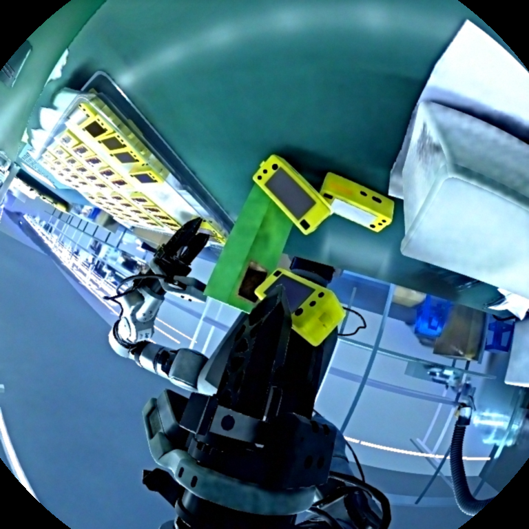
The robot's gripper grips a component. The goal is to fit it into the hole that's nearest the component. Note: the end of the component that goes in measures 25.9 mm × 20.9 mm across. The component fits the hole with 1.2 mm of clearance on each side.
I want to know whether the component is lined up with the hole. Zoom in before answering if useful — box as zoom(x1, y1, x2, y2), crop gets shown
zoom(200, 130, 430, 360)
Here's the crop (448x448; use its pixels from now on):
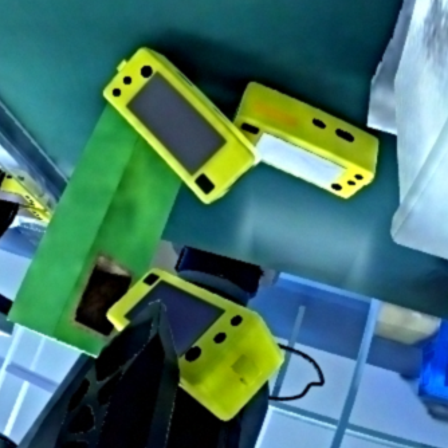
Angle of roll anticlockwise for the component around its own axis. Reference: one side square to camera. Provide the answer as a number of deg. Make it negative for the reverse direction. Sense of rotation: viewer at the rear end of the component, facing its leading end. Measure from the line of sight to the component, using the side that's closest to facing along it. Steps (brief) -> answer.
Across its leading end, its midline runs from (119, 330) to (166, 284)
Square to the camera, that would run from (125, 335) to (161, 279)
So it's rolled about 15° clockwise
Final answer: -15
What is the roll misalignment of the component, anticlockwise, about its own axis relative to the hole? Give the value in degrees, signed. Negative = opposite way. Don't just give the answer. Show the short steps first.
Across its leading end, its midline runs from (119, 330) to (166, 284)
Matched to the hole, that would run from (126, 336) to (160, 278)
So it's rolled about 18° clockwise
Final answer: -18
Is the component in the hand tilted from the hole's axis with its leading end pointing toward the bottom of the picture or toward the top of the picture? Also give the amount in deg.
10 degrees up
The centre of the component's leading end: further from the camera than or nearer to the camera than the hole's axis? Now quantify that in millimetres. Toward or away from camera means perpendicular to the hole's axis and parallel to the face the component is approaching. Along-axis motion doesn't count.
1.7 mm nearer
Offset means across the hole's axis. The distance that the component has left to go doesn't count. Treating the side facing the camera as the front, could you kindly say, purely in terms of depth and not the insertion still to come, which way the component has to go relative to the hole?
Toward the back
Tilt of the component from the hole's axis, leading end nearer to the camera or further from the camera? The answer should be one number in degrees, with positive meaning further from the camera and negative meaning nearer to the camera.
19
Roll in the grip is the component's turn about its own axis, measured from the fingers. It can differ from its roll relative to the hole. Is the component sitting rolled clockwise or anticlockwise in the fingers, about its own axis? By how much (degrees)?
5 degrees clockwise
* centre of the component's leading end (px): (143, 307)
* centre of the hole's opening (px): (104, 297)
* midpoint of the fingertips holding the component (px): (181, 325)
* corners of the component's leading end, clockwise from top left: (103, 312), (152, 265), (180, 301), (134, 347)
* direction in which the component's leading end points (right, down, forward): [-0.41, -0.20, 0.89]
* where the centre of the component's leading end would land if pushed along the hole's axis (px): (101, 297)
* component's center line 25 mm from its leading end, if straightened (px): (197, 319)
